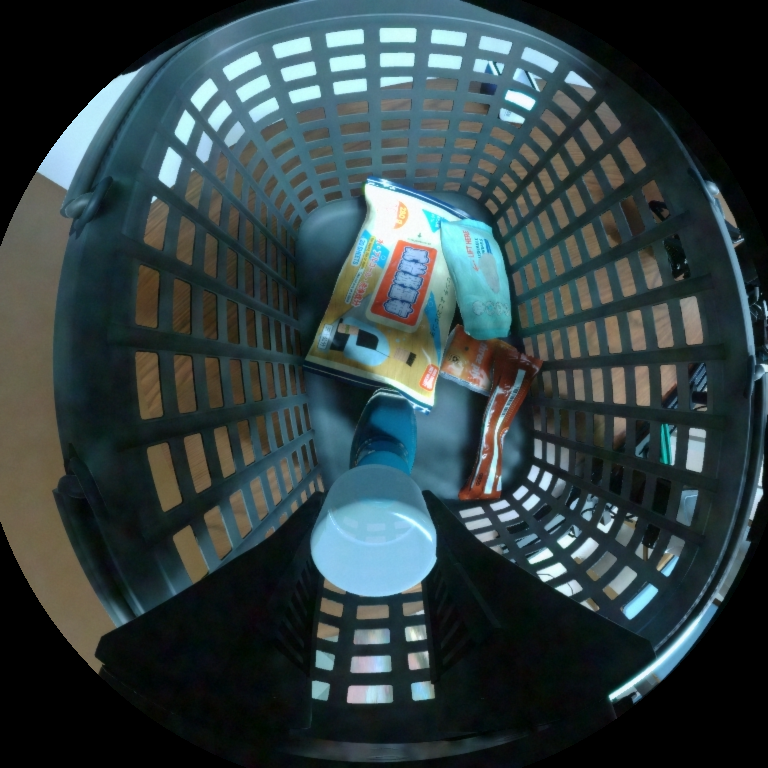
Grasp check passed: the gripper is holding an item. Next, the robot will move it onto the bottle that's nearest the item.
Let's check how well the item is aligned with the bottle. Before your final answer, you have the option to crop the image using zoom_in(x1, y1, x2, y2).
zoom_in(270, 400, 470, 600)
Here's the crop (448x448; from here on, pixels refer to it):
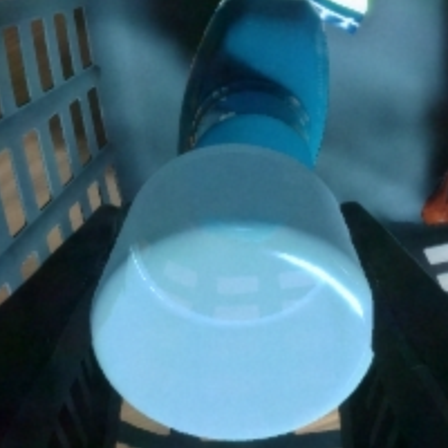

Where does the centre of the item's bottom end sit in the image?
[235, 242]

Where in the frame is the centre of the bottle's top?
[251, 174]

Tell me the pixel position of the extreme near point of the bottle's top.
[253, 114]

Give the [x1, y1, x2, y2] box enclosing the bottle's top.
[189, 115, 313, 230]

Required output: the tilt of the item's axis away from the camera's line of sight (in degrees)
28

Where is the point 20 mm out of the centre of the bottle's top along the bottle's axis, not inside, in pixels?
[251, 213]

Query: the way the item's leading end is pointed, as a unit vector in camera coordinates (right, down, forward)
[-0.02, -0.05, 1.00]

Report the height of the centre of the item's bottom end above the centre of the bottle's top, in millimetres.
35

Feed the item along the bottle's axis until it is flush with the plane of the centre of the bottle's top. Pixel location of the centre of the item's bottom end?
[239, 166]

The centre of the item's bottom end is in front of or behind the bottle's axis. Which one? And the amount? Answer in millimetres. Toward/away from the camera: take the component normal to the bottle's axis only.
2 mm in front

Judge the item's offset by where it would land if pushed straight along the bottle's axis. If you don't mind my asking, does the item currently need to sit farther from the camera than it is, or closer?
farther

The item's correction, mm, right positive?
2 mm

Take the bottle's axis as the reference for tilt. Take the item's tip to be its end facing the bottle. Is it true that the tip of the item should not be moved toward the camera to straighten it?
Yes

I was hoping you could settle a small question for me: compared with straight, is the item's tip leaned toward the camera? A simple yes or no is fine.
Yes
